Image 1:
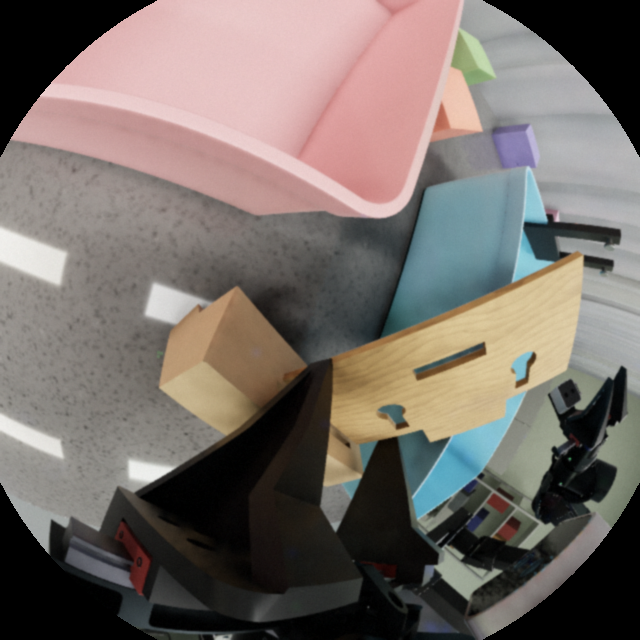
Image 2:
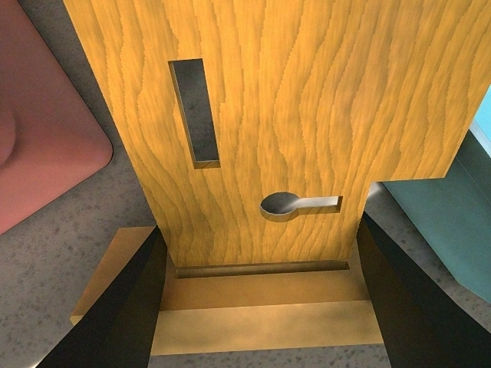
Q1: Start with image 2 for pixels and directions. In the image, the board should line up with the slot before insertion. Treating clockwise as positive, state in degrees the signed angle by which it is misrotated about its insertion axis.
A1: +2°
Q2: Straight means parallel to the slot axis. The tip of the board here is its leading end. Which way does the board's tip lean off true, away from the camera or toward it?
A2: Away
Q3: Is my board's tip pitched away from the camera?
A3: Yes.
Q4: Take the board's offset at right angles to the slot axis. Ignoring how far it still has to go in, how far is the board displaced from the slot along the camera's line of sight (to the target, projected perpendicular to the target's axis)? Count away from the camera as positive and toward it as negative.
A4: +2.2 mm
